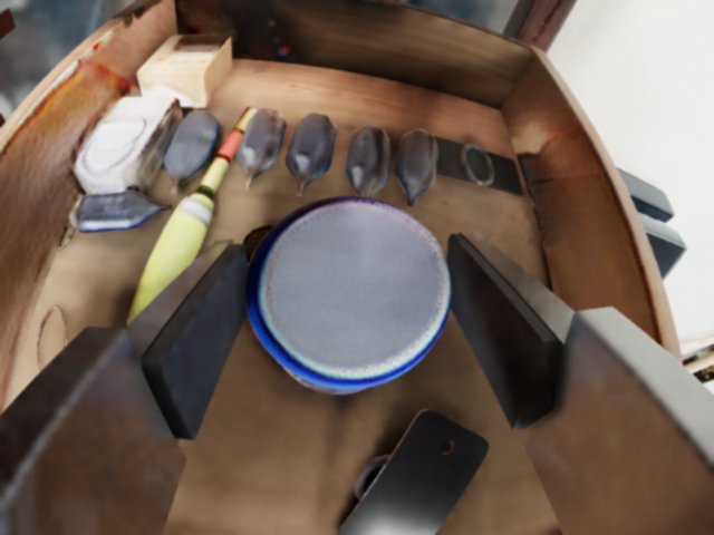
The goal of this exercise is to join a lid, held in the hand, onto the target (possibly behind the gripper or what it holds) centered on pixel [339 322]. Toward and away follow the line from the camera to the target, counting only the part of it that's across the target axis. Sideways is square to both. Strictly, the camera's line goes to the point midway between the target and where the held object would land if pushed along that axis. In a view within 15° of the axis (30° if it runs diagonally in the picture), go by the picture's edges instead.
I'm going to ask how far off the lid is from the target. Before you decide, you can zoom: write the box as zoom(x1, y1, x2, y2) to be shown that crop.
zoom(180, 200, 500, 520)
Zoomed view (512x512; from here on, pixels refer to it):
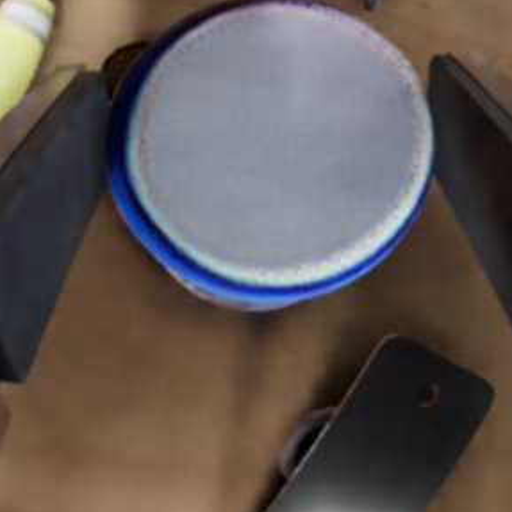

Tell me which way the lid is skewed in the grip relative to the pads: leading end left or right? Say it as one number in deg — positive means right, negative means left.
0

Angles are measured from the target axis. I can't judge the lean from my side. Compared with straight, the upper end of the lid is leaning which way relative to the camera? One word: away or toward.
toward

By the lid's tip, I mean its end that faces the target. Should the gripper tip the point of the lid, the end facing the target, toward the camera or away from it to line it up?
Toward the camera

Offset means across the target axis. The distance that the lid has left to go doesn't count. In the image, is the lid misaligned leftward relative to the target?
Yes

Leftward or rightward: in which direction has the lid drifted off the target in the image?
Leftward

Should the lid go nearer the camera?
No

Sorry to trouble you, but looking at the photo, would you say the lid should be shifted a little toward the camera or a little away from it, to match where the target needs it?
away

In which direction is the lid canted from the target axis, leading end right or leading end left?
right

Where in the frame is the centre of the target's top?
(255, 196)

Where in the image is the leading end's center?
(269, 142)

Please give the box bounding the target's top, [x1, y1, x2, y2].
[142, 98, 363, 308]

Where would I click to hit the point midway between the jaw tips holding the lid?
(268, 110)

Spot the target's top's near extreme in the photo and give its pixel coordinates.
(212, 299)

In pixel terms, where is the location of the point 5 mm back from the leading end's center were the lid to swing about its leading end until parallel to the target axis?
(275, 127)

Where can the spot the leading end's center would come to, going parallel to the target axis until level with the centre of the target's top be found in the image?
(243, 208)
